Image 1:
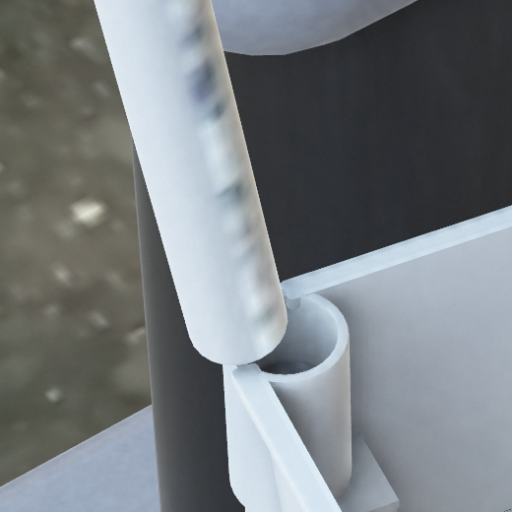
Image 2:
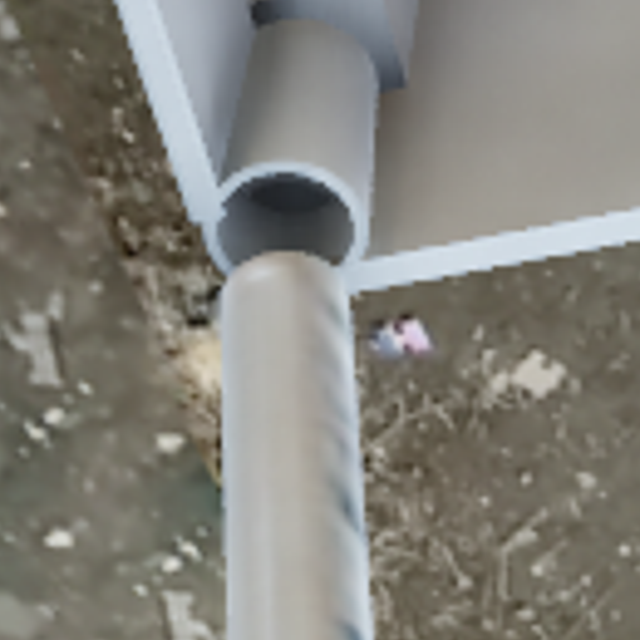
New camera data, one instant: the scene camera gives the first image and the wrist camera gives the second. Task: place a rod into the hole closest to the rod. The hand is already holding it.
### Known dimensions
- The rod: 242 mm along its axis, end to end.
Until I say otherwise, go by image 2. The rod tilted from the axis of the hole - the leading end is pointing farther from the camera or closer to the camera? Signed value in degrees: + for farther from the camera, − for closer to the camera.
-7
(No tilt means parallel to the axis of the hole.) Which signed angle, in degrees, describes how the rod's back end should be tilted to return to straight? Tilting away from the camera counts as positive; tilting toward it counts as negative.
-7°
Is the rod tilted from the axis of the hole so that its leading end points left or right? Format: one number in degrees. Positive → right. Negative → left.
-6
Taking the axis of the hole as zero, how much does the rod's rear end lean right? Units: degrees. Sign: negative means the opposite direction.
6
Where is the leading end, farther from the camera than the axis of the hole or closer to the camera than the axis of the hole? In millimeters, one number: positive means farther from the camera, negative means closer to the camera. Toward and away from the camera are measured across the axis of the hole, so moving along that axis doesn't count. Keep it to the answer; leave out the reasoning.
6.6
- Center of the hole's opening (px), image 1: (285, 334)
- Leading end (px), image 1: (238, 325)
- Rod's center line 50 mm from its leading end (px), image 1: (180, 103)
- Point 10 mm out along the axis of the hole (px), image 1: (283, 287)
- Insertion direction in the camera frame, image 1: [0.01, 0.71, 0.70]
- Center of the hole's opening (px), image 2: (285, 230)
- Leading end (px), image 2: (284, 297)
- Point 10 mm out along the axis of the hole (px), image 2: (280, 283)
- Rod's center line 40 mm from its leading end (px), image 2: (296, 570)
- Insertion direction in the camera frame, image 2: [0.09, -0.64, 0.76]
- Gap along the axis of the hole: 3.3 mm
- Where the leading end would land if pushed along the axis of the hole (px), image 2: (286, 280)
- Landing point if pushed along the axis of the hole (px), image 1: (239, 340)
